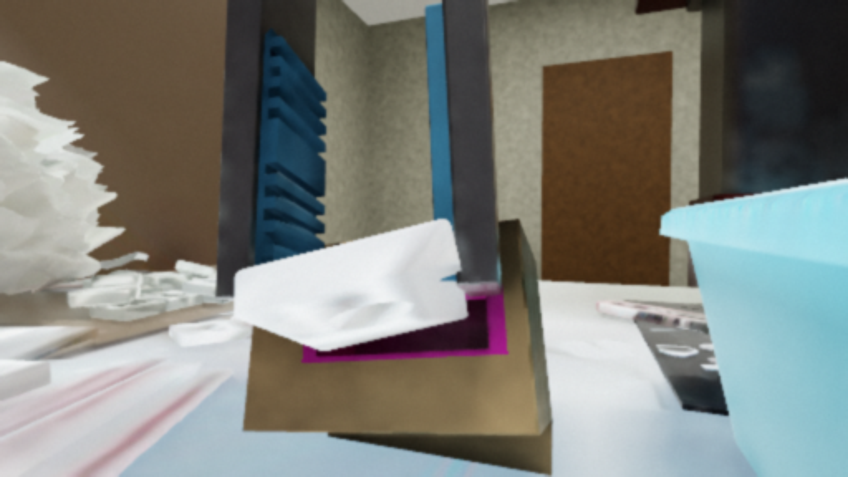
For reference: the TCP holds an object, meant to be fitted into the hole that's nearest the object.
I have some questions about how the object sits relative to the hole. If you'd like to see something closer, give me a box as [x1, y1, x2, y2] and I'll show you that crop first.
[260, 140, 560, 440]
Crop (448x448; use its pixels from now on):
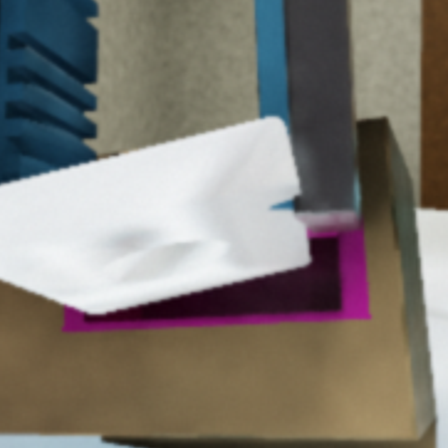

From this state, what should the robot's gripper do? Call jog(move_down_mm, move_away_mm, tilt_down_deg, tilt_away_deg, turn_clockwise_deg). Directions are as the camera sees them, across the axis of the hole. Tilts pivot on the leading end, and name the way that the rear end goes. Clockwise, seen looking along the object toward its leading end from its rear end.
jog(0.4, 0.0, 9, 6, 11)

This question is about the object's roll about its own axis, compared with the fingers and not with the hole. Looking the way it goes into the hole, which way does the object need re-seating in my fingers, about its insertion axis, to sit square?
Clockwise

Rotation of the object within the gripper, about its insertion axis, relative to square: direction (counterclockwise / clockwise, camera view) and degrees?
counterclockwise, 11°

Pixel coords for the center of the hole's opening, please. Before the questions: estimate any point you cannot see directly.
(204, 269)

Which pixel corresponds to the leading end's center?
(197, 264)

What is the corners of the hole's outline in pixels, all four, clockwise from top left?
(88, 234), (336, 211), (342, 311), (83, 323)

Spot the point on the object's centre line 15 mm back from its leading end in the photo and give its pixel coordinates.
(163, 231)

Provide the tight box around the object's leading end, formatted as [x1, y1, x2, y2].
[89, 213, 312, 315]

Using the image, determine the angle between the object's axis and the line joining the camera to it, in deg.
21 deg

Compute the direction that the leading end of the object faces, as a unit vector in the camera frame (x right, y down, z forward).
[0.19, 0.41, 0.89]

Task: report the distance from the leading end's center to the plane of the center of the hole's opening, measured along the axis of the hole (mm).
3.0 mm

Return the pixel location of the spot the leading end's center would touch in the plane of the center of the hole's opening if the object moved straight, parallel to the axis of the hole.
(205, 267)
